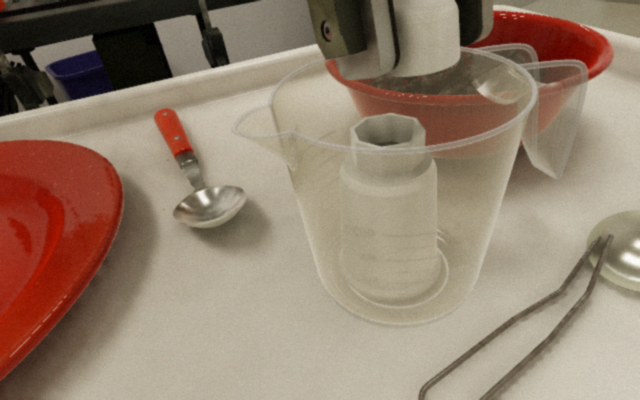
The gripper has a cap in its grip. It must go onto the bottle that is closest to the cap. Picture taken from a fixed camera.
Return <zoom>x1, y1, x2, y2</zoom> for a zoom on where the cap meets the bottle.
<zoom>290, 0, 530, 240</zoom>
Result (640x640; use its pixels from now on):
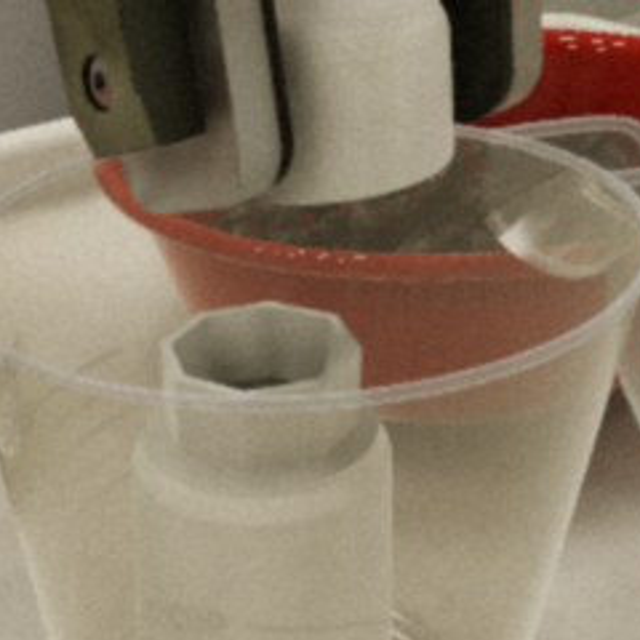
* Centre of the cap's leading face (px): (305, 153)
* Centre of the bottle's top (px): (257, 345)
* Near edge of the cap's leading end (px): (308, 204)
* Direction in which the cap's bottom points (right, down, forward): [0.11, 0.80, 0.60]
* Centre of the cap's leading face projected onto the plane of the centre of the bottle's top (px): (302, 358)
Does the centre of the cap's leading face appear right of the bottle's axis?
Yes
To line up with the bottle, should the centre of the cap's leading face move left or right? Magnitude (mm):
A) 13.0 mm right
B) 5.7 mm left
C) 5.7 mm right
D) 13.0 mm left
B
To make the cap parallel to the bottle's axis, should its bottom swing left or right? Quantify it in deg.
0 deg
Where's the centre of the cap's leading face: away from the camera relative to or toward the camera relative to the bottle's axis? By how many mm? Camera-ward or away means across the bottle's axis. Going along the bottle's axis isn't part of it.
Toward, 3.8 mm
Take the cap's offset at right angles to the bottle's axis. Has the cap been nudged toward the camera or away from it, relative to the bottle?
Toward it
